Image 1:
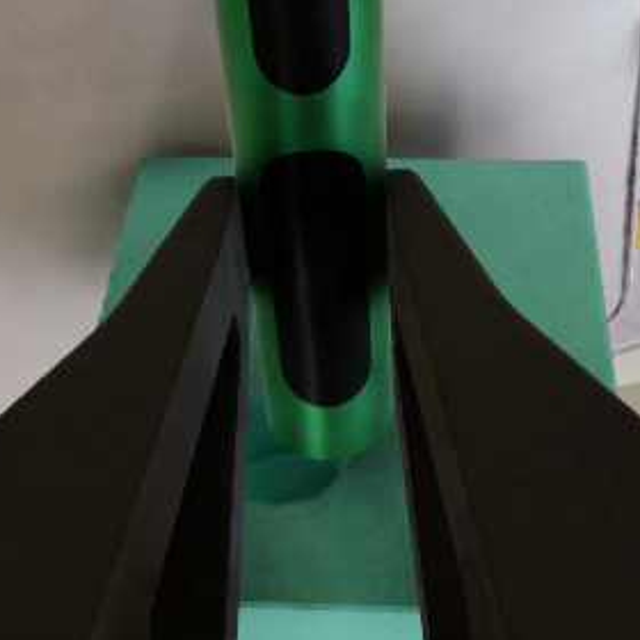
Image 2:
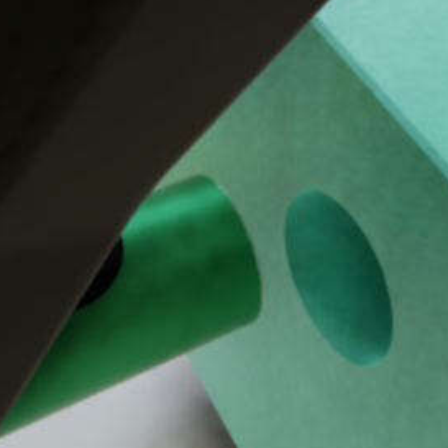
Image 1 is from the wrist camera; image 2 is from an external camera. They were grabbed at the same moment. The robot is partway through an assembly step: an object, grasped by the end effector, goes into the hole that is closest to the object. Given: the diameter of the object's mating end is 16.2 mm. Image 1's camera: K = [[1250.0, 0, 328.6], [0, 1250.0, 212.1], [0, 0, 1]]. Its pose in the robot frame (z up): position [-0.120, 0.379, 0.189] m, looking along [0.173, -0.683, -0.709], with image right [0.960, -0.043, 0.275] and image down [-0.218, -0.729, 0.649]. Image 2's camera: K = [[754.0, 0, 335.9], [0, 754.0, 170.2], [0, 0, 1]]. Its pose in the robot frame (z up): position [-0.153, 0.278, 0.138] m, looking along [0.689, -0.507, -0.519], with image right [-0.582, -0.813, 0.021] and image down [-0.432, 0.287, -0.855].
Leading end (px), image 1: [329, 412]
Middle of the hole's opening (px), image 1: [279, 442]
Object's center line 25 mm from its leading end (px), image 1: [319, 275]
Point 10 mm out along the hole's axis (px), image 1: [273, 395]
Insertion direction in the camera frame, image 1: [0.04, 0.73, 0.68]
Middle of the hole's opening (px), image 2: [334, 278]
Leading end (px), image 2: [227, 247]
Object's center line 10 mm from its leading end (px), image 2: [134, 283]
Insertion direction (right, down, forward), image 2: [0.81, -0.29, 0.51]
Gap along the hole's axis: 9 mm
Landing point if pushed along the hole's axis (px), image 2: [300, 219]
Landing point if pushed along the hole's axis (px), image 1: [332, 453]
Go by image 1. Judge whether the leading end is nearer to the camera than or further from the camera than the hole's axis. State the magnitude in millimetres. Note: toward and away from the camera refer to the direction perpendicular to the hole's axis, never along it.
3 mm nearer
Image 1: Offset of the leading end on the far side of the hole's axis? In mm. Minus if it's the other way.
-3
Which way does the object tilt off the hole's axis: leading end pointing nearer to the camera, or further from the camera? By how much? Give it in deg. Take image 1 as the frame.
0°
